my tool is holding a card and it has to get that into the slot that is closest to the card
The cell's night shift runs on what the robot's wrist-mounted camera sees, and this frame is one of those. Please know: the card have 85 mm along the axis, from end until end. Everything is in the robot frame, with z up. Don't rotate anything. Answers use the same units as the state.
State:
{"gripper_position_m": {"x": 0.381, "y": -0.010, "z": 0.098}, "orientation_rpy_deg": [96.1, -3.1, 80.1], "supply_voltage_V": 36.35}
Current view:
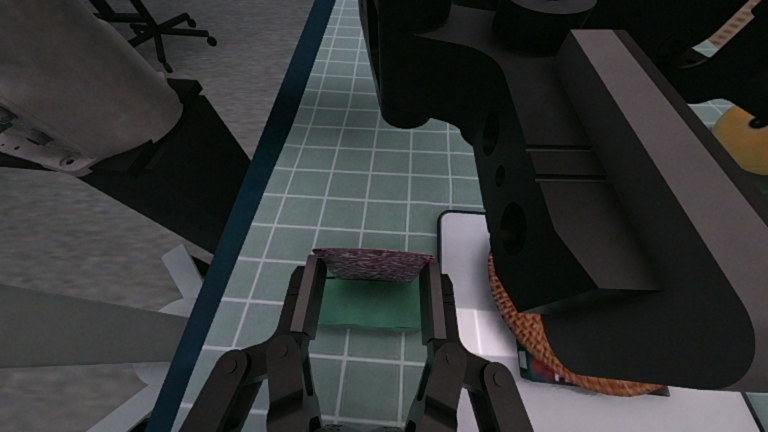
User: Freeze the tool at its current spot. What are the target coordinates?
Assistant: {"x": 0.381, "y": -0.010, "z": 0.098}

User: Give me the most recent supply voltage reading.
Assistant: 36.35 V
